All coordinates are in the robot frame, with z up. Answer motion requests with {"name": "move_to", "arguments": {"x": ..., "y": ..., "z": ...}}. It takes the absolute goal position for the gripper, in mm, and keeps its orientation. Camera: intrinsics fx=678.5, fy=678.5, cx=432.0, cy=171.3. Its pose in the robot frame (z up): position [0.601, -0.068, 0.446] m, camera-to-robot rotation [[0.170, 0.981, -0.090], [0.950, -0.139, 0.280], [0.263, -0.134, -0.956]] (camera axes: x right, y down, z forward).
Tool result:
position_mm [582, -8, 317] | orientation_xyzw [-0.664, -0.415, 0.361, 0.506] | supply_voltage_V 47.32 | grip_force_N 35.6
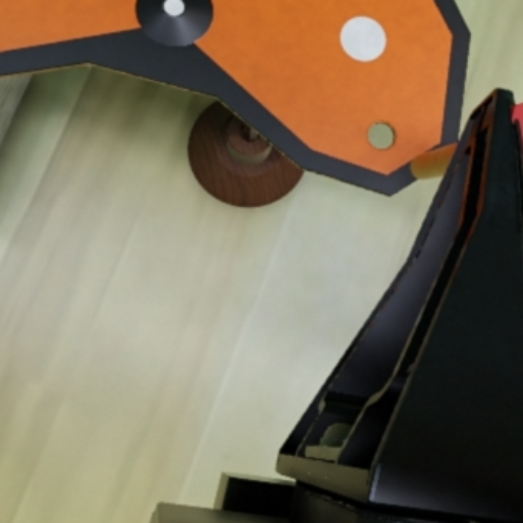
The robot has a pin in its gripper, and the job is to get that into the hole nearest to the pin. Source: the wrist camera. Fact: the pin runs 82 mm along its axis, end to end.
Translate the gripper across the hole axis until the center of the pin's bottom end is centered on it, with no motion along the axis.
{"name": "move_to", "arguments": {"x": 566, "y": -12, "z": 317}}
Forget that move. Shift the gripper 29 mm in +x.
{"name": "move_to", "arguments": {"x": 611, "y": -8, "z": 317}}
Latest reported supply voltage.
47.32 V
